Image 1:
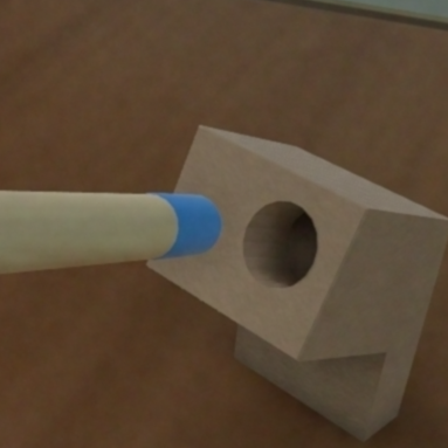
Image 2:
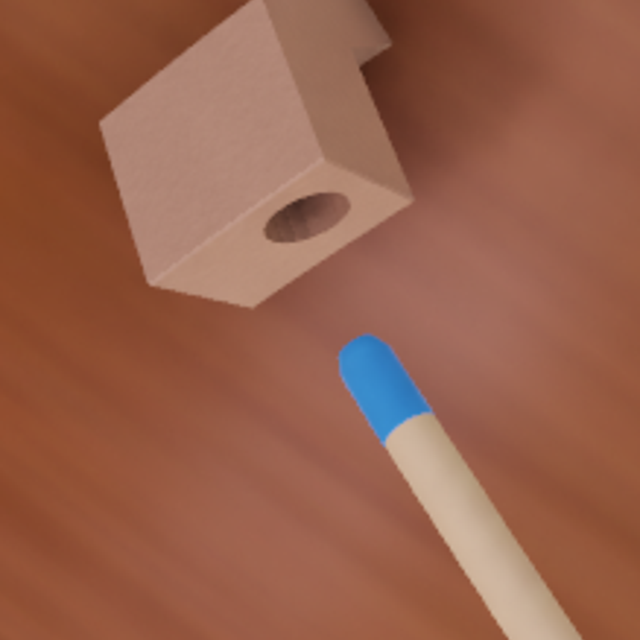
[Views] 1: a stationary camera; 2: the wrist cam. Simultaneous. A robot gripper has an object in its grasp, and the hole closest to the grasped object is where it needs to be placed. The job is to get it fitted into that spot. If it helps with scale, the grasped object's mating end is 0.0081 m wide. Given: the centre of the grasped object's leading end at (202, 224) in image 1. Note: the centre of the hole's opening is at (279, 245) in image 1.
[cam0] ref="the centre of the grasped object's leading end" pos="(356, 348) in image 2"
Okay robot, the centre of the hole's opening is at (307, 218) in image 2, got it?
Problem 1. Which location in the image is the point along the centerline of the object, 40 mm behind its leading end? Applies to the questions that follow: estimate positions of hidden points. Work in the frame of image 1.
(23, 231)
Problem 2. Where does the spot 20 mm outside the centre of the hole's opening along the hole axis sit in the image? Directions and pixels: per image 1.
(201, 239)
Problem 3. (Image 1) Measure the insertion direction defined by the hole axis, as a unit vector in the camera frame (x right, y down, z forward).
[0.65, -0.07, 0.75]
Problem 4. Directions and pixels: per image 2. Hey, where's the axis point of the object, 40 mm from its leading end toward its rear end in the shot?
(512, 588)
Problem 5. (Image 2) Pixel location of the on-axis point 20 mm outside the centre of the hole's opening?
(353, 336)
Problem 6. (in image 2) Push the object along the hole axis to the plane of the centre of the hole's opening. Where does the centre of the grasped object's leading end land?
(303, 210)
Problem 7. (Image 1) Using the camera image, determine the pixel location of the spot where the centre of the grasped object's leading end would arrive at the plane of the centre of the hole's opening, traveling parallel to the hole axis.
(291, 232)
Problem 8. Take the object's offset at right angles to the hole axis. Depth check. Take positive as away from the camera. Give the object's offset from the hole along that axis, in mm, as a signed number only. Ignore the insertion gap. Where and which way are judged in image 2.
-3
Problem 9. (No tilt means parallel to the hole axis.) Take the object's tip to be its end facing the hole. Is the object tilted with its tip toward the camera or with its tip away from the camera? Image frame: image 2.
It's tilted 6° with its tip away from the camera.
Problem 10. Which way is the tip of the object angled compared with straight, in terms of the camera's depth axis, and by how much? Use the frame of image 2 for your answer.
Away from the camera, 6°
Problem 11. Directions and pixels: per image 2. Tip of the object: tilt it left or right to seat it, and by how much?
Right by 10°
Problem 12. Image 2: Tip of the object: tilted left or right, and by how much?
Left by 10°
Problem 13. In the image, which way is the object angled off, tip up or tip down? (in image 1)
Tip up
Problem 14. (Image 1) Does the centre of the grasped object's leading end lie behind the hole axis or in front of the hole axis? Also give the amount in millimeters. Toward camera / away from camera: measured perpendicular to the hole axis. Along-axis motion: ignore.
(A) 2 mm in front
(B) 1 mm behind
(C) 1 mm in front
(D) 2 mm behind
A
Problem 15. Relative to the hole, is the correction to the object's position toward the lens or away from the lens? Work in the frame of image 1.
Away from the lens
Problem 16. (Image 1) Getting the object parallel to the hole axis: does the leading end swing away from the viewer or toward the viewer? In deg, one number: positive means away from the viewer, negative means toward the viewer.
-11
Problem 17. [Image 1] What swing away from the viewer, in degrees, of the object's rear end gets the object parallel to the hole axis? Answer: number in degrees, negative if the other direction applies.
11
